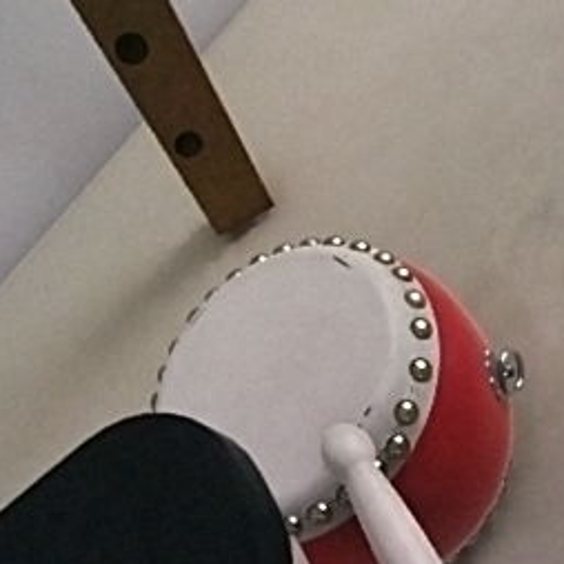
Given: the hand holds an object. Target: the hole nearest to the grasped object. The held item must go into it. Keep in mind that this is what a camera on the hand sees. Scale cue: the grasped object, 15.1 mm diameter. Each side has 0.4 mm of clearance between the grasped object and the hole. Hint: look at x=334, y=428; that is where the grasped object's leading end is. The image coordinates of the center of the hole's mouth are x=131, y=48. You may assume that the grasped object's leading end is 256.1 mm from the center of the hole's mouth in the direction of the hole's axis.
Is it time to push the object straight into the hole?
No. Swing the object's tail end 5 deg toward the camera, pivoting on its leading end. Then push it straight in.

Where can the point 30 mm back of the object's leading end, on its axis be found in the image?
x=381, y=512

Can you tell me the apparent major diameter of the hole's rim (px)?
34 px

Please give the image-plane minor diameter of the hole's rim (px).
32 px

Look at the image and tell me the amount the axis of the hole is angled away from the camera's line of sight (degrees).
25 deg

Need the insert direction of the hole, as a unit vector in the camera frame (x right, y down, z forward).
[-0.45, -0.69, 0.57]

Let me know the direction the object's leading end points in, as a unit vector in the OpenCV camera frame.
[-0.48, -0.72, 0.50]

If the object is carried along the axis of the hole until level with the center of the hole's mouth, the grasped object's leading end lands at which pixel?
x=131, y=48
